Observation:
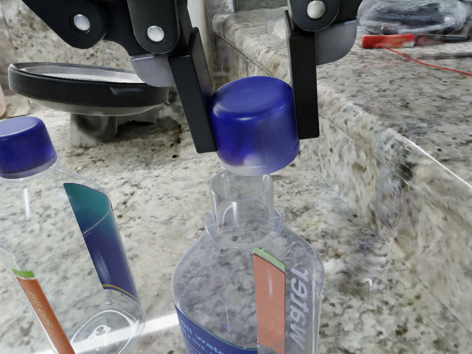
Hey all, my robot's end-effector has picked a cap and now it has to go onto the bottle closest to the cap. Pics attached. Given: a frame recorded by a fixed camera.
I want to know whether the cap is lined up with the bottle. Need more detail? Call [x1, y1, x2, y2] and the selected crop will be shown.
[170, 60, 350, 240]
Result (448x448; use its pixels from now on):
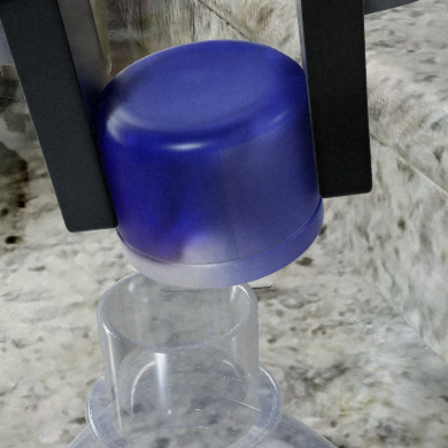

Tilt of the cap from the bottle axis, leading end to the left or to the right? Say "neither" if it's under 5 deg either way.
right

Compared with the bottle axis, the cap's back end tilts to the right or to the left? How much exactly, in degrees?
left, 6 deg

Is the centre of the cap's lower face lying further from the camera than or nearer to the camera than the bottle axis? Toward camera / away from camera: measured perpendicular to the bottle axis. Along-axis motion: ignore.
further

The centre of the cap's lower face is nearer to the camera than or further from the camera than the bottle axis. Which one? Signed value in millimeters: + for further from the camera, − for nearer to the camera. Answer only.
2

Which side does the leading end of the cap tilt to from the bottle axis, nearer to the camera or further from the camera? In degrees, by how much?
further, 8 deg

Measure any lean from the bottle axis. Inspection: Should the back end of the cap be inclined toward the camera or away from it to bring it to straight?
The back end should be inclined 8° away from the camera.

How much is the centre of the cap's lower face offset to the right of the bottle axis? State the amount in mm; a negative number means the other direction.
7

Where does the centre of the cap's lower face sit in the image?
(220, 221)

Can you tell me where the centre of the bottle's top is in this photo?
(176, 305)

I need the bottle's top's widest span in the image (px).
162 px

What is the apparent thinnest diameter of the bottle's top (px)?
90 px

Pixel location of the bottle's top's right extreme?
(258, 300)

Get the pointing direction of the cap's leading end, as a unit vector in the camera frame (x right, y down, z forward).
[0.18, 0.74, 0.64]

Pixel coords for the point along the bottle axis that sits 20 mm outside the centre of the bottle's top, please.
(168, 190)

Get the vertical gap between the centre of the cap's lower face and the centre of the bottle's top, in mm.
13 mm

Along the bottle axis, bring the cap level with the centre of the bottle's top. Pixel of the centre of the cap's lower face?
(223, 296)

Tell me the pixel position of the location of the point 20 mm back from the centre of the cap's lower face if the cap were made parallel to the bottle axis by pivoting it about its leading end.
(214, 95)
